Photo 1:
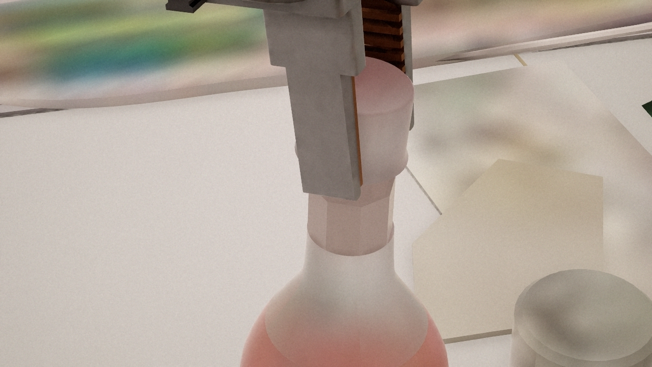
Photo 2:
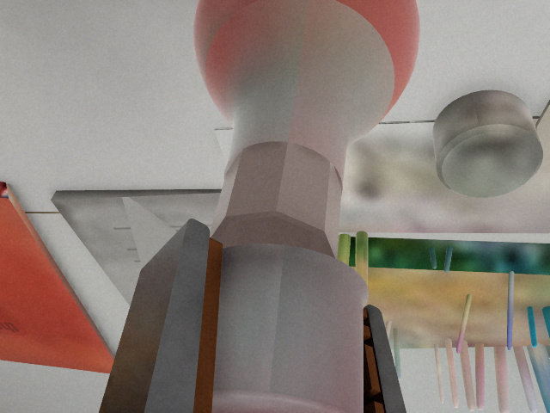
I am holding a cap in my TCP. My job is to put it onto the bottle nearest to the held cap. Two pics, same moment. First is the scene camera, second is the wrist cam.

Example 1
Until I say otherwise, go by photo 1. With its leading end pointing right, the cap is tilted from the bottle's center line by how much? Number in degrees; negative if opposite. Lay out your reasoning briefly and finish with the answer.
Leading end at (351, 151)
20 mm back along its center line: (359, 90)
If it were straight, that would be at (354, 92)
The difference has a component of 5.1 px right
At about 3.72 px/mm, that's 5.1 / 3.72 = 1.4 mm
Its rear end leans asin(1.4 / 20) = 4° that way, so its leading end points left
Answer: -4

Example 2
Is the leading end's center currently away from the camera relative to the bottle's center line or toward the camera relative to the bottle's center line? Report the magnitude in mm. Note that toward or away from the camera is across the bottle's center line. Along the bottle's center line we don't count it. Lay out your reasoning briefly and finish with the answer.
Photo 1: leading end at (351, 151), bottle at (352, 179)
Photo 2: leading end at (277, 291), bottle at (271, 252)
Let g be the gap along the axis, d the offset away from photo 1's camera, and s the offset to the right in photo 1
s ≈ -0.7 mm
In photo 1 it looks 7.7 mm out along the axis: 0.78 g + 0.62 d = 7.7
In photo 2 it looks 2.2 mm across the axis (right is positive): 0.98 d - 0.19 s = 2.2
Solving: g = 8.2 mm, d = 2.1 mm
Answer: Away, 2.1 mm

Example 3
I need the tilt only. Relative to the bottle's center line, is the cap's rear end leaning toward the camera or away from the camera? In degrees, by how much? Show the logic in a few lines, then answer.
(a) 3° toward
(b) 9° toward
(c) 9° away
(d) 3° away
Leading end at (351, 151)
20 mm back along its center line: (359, 90)
If it were straight, that would be at (354, 92)
The difference has a component of 2.5 px away from the camera
At about 2.17 px/mm, that's 2.5 / 2.17 = 1.2 mm
Its rear end leans asin(1.2 / 20) = 3° that way, so its leading end points toward the camera
Answer: d

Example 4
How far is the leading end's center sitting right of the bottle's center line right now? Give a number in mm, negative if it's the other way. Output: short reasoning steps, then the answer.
Leading end at (351, 151), bottle at (352, 179)
Gap along the axis ≈ 8.2 mm
Pushed straight on, it lands at (350, 174)
Its miss has a component of 2.5 px left
Scale that way ≈ 3.59 px/mm
Offset = 2.5 / 3.59 = 0.7 mm
Answer: -0.7
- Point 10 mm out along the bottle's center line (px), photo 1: (354, 150)
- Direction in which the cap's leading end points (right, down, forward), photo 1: [-0.10, 0.81, 0.58]
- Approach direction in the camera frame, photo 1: [-0.03, 0.78, 0.62]
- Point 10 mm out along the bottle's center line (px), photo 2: (263, 299)
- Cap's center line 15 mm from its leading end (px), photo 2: (268, 377)
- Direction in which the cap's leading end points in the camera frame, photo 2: [0.10, -0.80, 0.59]
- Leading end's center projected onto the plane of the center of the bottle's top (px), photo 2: (283, 254)
